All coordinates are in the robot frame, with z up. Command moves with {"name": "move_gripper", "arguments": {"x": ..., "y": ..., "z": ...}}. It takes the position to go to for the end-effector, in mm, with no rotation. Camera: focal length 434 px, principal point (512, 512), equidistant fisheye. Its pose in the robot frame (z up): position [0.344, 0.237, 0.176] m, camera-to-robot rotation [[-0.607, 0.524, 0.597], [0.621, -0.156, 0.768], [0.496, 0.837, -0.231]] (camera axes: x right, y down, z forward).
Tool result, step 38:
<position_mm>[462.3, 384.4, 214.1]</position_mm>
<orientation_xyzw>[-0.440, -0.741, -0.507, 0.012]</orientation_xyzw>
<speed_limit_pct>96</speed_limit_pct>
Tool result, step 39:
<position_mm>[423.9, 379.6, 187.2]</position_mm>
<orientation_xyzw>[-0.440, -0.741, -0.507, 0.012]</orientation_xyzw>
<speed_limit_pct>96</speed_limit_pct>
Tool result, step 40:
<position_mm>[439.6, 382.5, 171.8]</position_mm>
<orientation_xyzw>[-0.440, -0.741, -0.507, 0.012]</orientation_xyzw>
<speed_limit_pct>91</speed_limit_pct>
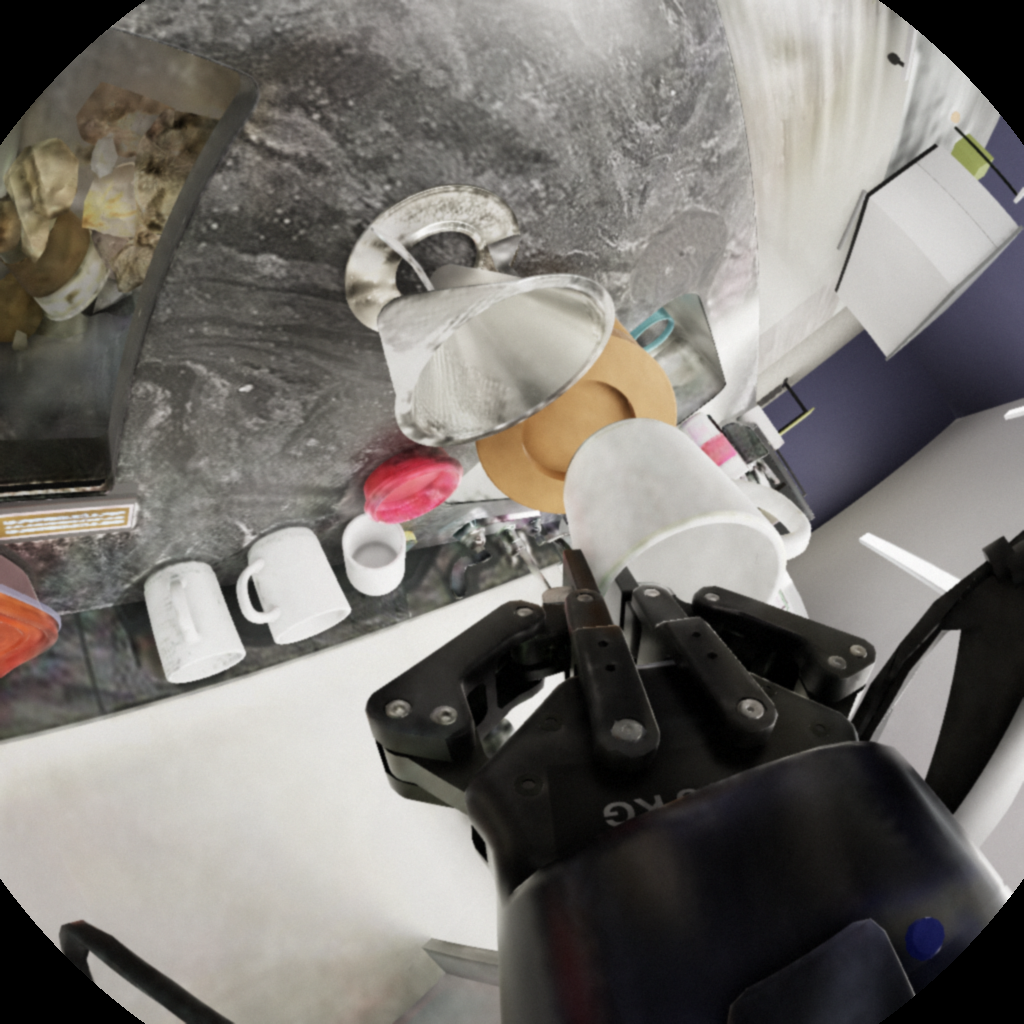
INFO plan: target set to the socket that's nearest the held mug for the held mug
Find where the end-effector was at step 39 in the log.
[423.9, 379.6, 187.2]
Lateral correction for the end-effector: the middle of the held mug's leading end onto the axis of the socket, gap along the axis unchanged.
{"name": "move_gripper", "arguments": {"x": 456.1, "y": 380.9, "z": 174.3}}
